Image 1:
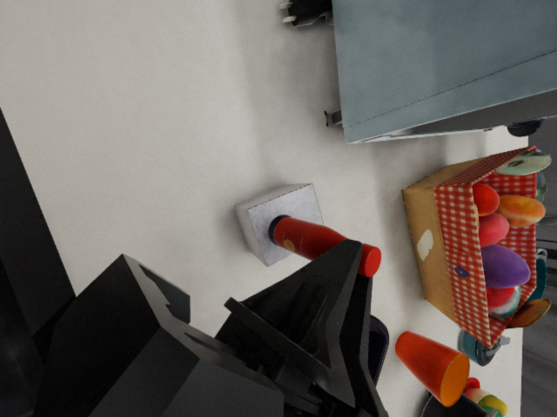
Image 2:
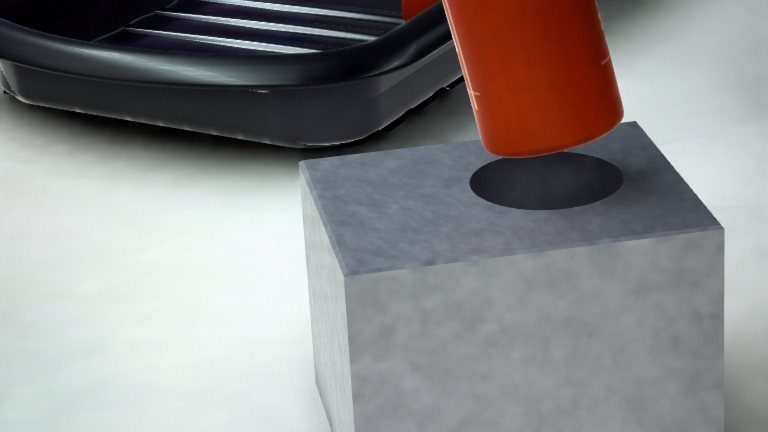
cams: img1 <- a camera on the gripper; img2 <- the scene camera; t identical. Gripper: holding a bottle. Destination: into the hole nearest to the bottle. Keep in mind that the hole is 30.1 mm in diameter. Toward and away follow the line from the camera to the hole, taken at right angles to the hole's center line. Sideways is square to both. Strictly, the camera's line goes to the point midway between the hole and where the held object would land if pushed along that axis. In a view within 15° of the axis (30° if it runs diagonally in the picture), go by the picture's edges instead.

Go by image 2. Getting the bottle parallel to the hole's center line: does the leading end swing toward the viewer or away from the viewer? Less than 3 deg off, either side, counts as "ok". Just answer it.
Away
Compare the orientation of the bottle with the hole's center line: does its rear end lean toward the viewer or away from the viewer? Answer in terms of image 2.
Away
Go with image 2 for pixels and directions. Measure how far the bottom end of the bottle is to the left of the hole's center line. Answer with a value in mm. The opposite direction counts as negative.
-2
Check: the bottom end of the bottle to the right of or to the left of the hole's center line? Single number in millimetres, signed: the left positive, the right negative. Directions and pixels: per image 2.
-2
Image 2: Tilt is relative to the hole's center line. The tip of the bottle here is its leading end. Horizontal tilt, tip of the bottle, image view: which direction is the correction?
Left
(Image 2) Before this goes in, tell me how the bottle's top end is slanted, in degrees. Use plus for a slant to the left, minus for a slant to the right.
+13°
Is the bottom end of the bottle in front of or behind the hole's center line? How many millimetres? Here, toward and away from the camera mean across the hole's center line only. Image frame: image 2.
1 mm in front
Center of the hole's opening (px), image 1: (283, 230)
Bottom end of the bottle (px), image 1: (285, 232)
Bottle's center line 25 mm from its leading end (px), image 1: (305, 239)
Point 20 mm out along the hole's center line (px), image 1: (293, 234)
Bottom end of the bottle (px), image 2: (556, 136)
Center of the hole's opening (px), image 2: (546, 179)
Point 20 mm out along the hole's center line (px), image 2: (543, 83)
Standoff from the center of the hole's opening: 9 mm
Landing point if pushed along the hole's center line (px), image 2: (557, 181)
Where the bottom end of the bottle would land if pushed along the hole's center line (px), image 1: (281, 230)
